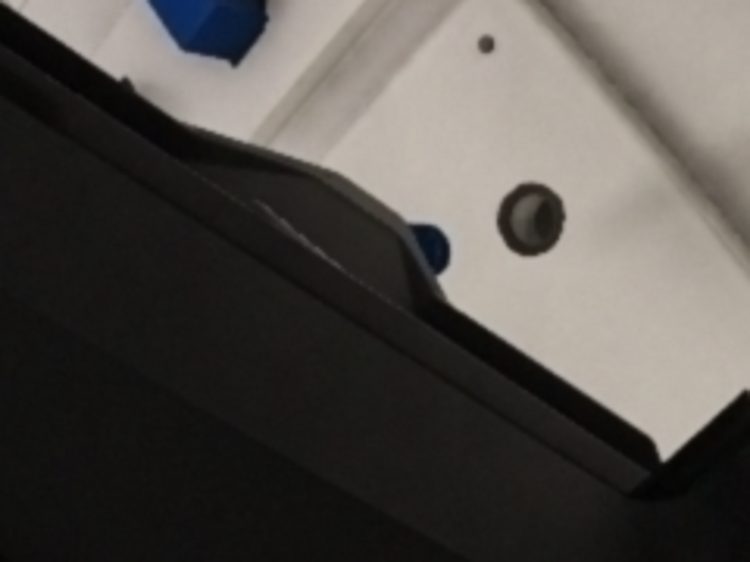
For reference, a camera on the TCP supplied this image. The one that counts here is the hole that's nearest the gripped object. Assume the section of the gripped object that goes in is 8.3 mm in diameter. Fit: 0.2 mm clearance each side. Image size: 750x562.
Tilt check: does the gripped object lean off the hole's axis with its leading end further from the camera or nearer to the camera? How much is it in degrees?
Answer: Can't tell exactly from this view: probably between 20 deg nearer and 13 deg further. A closer look or another angle would help.

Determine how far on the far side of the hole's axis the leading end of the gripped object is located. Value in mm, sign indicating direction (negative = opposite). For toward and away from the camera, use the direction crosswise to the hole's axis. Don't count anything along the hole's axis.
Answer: -0.5

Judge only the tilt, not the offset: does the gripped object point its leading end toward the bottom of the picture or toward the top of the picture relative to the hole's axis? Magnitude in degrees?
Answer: Unclear from this view: probably between 22 deg up and 11 deg down. A closer look or another angle would help.
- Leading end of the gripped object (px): (425, 251)
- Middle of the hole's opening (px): (530, 219)
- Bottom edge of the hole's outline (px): (530, 245)
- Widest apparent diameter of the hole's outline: 52 px
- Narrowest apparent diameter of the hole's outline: 46 px
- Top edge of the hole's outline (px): (531, 193)
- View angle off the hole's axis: 27 deg
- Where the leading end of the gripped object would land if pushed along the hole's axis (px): (532, 251)
